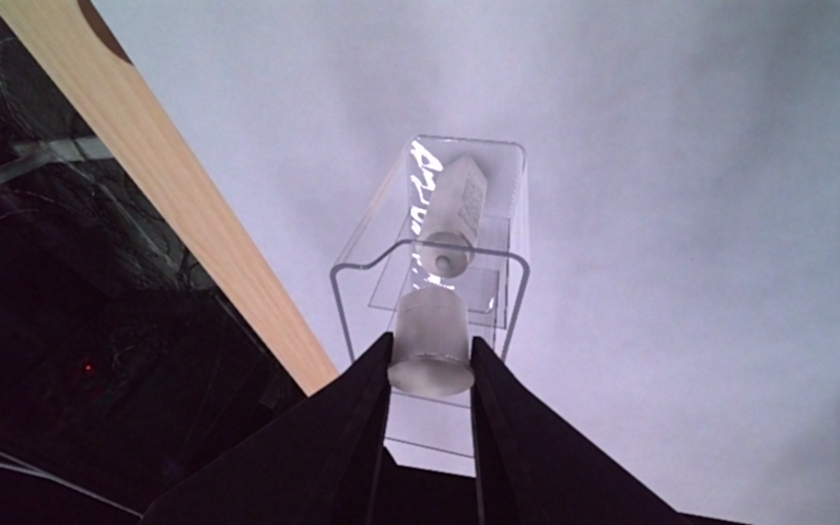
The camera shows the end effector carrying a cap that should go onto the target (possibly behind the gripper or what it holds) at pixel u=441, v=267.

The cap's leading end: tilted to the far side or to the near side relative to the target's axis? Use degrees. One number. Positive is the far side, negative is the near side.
-4.3
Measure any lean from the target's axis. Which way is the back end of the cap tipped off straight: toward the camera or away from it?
The back end is tipped away from the camera.
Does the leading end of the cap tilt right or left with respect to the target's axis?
Left
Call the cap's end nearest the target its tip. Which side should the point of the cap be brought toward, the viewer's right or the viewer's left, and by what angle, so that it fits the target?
The viewer's right, 9.7°
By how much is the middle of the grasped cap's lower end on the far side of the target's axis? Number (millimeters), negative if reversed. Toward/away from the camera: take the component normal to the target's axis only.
3.1
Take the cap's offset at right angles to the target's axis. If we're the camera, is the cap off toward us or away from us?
away from us
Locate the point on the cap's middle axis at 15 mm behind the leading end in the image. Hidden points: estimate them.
(431, 346)
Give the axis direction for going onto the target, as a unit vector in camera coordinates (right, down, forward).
[0.21, -0.66, 0.72]
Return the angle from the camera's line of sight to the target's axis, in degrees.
43.6
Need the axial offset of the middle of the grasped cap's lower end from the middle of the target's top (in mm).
17.6
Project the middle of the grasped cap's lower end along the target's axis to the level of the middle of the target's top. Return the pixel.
(441, 273)
